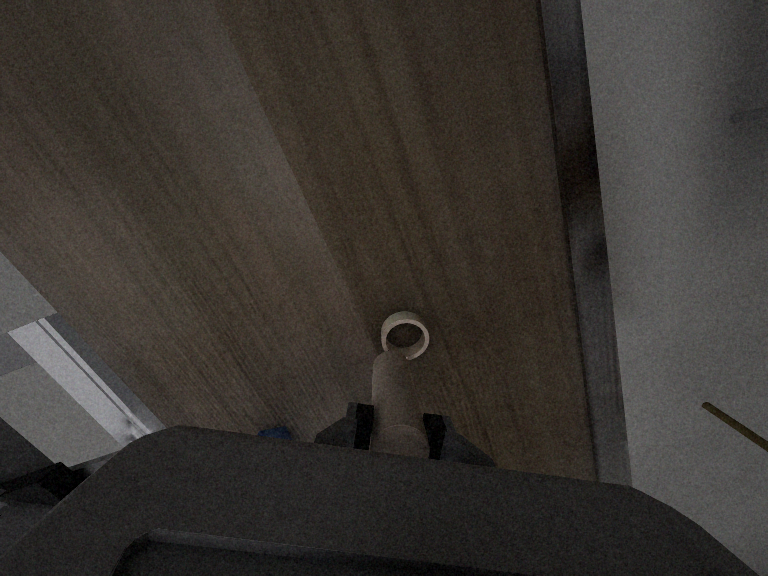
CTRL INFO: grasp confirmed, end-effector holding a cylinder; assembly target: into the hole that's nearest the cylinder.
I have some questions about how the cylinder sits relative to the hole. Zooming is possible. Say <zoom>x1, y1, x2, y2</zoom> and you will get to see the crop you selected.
<zoom>240, 266, 550, 576</zoom>
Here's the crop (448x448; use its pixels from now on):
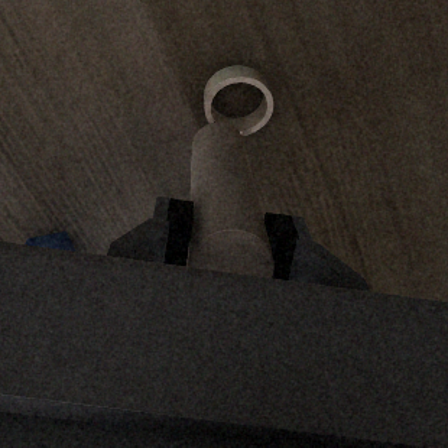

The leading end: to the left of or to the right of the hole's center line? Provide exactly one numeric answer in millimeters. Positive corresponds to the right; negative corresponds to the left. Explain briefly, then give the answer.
Leading end at (218, 146), hole at (238, 107)
Gap along the axis ≈ 12.9 mm
Pushed straight in, it lands at (216, 132)
Its miss has a component of 25.4 px to the left
Scale that way ≈ 1.7 px/mm
Offset = 25.4 / 1.7 = 14.9 mm
Answer: -14.9

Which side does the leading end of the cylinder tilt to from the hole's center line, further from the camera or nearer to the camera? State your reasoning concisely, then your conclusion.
Leading end at (218, 146)
50 mm back along its center line: (223, 200)
If it were straight, that would be at (224, 217)
The difference has a component of 16.0 px nearer to the camera
At about 1.73 px/mm, that's 16.0 / 1.73 = 9.2 mm
Its back end leans asin(9.2 / 50) = 11° that way, so its leading end points further from the camera
Answer: Further

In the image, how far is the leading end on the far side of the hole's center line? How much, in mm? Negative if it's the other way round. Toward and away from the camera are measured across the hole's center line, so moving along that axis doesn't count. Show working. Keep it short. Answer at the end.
Leading end at (218, 146), hole at (238, 107)
Gap along the axis ≈ 12.9 mm
Pushed straight in, it lands at (216, 132)
Its miss has a component of 21.3 px further from the camera
Scale that way ≈ 1.44 px/mm
Offset = 21.3 / 1.44 = 14.8 mm
Answer: +14.8
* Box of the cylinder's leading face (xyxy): [192, 121, 244, 169]
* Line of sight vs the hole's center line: 33°
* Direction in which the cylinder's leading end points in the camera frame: [-0.02, -0.19, 0.98]
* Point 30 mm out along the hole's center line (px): (245, 139)
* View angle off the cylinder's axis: 27°
